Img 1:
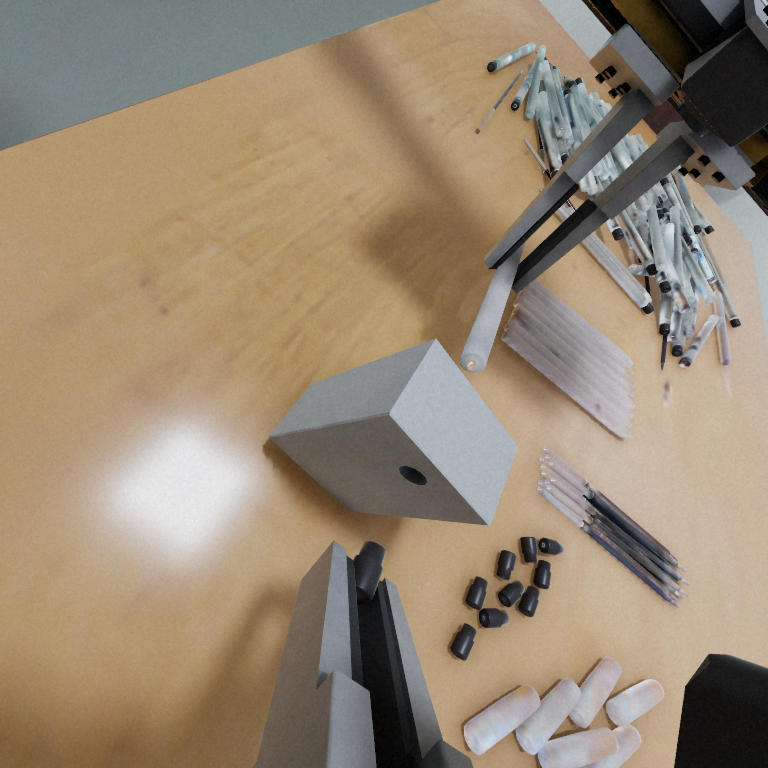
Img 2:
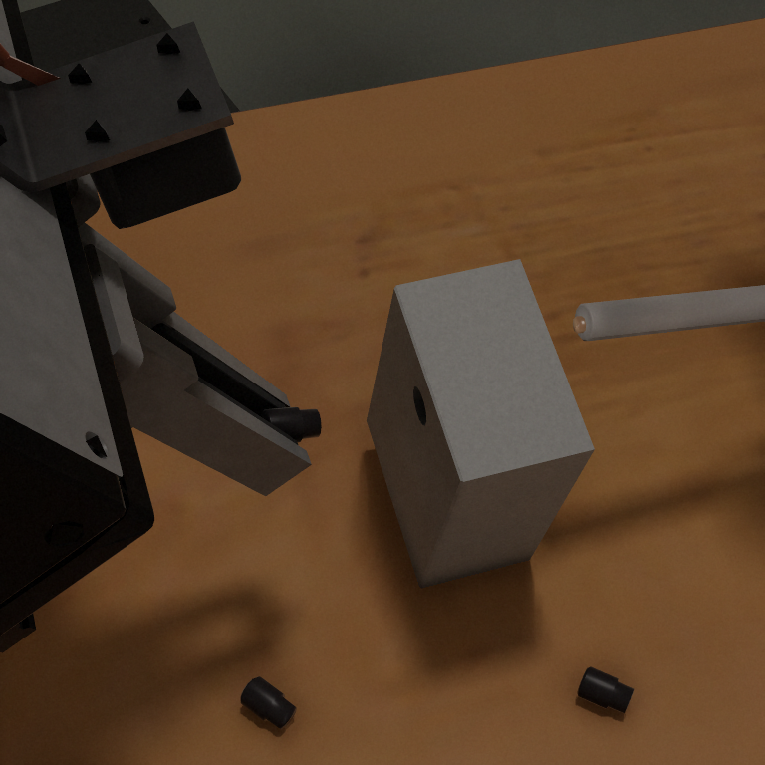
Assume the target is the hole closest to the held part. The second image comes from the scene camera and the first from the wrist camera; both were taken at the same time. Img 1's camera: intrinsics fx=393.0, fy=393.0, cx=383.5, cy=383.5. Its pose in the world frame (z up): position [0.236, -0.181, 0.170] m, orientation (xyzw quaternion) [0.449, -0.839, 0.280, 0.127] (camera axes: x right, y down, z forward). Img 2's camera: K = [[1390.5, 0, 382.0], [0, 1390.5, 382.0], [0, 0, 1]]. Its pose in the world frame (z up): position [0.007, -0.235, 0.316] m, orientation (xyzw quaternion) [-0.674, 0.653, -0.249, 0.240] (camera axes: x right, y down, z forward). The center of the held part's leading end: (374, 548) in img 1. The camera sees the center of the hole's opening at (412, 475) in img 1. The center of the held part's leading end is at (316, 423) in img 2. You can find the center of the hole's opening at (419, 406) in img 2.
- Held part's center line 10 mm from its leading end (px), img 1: (360, 584)
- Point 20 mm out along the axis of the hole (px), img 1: (382, 534)
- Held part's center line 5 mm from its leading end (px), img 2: (295, 424)
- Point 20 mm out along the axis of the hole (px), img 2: (337, 425)
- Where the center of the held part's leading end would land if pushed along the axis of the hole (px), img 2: (419, 399)
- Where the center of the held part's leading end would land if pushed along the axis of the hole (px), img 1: (413, 473)
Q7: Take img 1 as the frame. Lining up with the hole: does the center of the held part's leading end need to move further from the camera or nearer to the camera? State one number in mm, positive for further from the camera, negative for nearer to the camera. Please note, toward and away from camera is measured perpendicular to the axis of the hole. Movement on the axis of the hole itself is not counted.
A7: 1.8
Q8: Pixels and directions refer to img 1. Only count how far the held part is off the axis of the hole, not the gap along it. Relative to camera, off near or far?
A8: Near
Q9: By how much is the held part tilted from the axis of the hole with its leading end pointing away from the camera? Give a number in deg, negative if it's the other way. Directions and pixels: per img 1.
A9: 12
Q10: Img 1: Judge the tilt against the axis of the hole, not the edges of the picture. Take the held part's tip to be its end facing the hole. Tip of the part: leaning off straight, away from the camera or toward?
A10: Away
